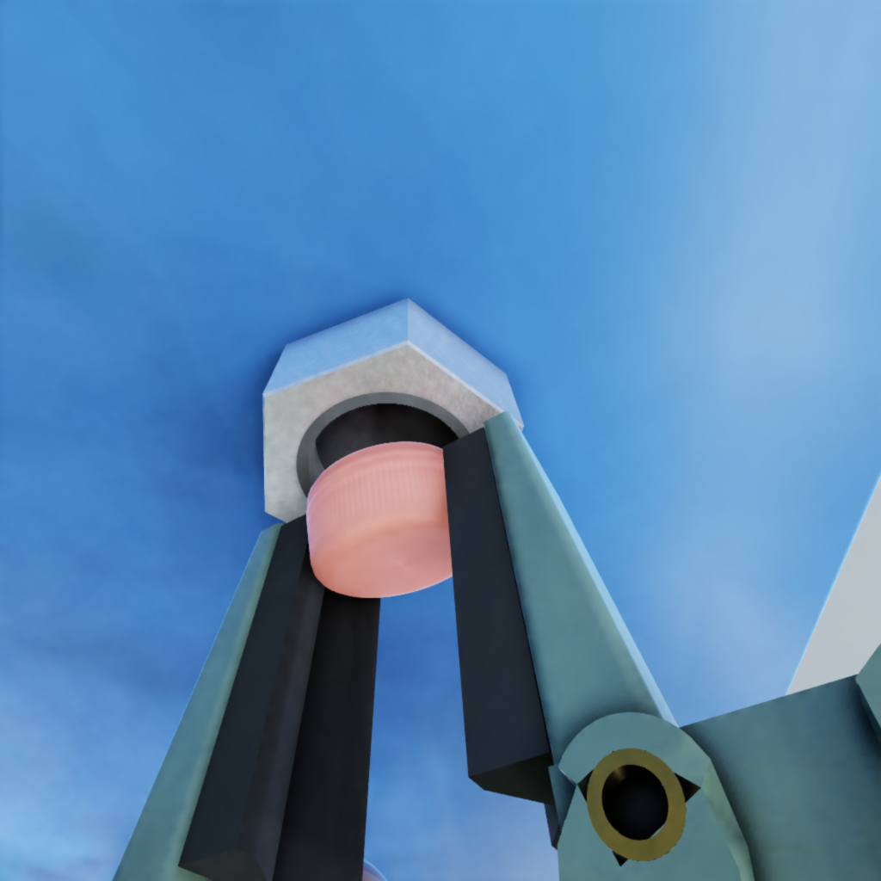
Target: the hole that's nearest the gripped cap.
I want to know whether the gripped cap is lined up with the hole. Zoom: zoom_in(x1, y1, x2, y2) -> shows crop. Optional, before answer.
zoom_in(230, 320, 570, 660)
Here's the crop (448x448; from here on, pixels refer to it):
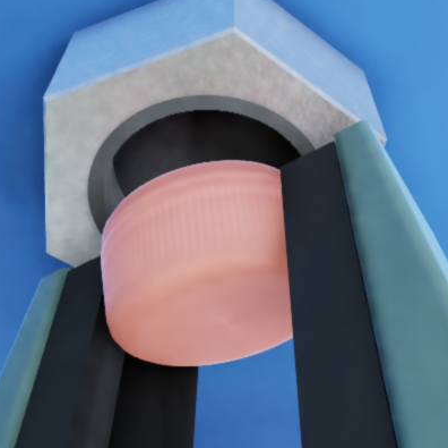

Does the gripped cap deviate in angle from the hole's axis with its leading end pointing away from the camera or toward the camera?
Toward

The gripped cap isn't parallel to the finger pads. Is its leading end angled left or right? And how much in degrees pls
1.1° left

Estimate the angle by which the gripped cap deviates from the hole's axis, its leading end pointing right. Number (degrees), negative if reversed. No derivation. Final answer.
-12.4

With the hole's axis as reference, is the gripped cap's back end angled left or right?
Right

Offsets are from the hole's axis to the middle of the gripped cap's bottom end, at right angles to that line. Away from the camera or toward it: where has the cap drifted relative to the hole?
Toward it

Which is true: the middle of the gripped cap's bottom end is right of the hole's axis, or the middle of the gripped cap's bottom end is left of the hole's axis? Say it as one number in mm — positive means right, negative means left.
-0.2

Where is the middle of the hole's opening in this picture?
x=209, y=200

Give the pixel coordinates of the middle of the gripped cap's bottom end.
x=207, y=220

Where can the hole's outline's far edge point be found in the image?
x=205, y=277

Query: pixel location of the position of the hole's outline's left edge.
x=103, y=195

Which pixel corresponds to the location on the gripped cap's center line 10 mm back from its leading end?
x=221, y=286

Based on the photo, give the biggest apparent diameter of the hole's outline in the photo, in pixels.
209

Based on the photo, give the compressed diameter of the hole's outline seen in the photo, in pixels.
166

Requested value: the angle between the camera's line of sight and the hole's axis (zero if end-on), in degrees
37.4

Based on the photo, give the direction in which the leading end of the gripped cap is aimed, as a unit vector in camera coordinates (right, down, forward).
[-0.24, -0.77, 0.59]

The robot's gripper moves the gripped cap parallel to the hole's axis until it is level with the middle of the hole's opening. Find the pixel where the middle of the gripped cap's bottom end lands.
x=208, y=188
